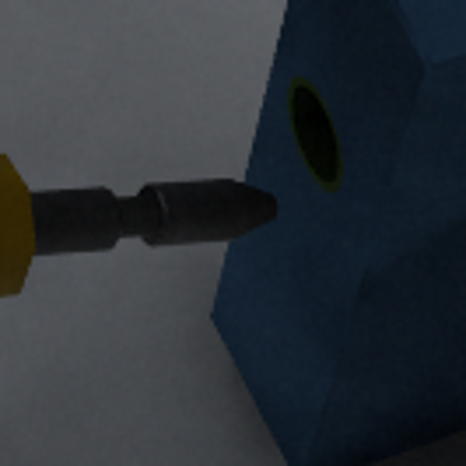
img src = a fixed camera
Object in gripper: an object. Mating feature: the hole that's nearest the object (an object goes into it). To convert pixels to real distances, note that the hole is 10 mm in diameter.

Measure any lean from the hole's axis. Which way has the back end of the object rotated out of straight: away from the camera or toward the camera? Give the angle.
Toward the camera, 13°

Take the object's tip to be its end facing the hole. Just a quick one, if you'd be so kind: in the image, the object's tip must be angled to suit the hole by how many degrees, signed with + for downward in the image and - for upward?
-12°

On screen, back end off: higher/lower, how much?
Higher, 12°

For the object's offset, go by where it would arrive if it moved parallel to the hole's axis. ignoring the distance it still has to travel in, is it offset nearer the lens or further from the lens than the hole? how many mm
nearer the lens, 6 mm

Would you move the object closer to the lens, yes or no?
No

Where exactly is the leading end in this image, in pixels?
(273, 206)

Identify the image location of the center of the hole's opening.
(315, 134)

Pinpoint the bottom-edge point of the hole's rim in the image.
(331, 183)

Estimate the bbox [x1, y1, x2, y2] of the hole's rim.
[292, 85, 338, 183]

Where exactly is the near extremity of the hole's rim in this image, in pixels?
(332, 128)

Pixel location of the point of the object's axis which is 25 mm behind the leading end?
(43, 223)

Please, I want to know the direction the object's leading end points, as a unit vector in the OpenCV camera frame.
[0.83, -0.07, 0.55]

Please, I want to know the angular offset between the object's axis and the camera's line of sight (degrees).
58°

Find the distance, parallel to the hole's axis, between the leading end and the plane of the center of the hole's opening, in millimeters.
9 mm

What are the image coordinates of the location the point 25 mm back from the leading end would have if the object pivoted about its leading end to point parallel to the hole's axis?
(33, 287)

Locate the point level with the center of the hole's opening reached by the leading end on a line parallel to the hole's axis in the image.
(353, 179)

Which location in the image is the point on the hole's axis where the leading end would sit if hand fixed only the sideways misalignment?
(235, 160)
